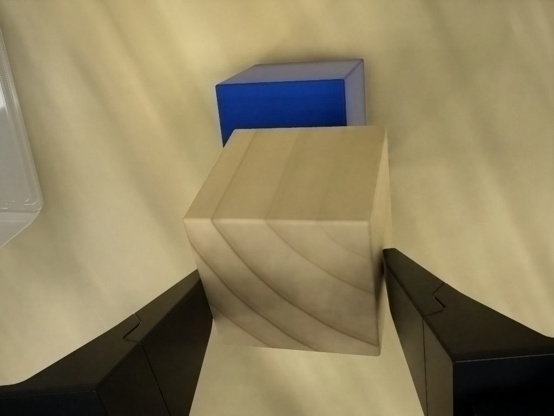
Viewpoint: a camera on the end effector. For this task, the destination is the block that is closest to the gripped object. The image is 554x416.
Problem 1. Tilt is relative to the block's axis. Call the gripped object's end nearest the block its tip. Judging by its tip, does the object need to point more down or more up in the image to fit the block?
down
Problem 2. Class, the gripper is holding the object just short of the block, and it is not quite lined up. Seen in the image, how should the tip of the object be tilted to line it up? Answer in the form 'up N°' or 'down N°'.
down 14°
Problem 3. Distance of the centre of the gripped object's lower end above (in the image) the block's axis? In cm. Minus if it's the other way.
-0.65
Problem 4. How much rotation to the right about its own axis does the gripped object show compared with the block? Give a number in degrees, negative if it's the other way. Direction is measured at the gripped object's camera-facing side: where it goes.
0
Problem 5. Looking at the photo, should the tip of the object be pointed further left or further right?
It should be pointed further right.
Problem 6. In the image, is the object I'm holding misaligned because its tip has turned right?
No
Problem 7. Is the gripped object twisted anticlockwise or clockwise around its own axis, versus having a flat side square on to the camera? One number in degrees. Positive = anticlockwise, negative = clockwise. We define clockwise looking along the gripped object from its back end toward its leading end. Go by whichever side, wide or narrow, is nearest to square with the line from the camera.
21
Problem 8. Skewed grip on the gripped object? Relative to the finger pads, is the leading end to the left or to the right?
right
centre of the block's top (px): (282, 147)
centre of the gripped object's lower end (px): (316, 190)
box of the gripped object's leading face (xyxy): [233, 123, 393, 248]
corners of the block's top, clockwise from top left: (213, 84), (344, 78), (351, 210), (229, 207)
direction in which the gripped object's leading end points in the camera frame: [0.23, -0.60, 0.77]
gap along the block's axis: 2.54 cm
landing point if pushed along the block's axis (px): (330, 167)
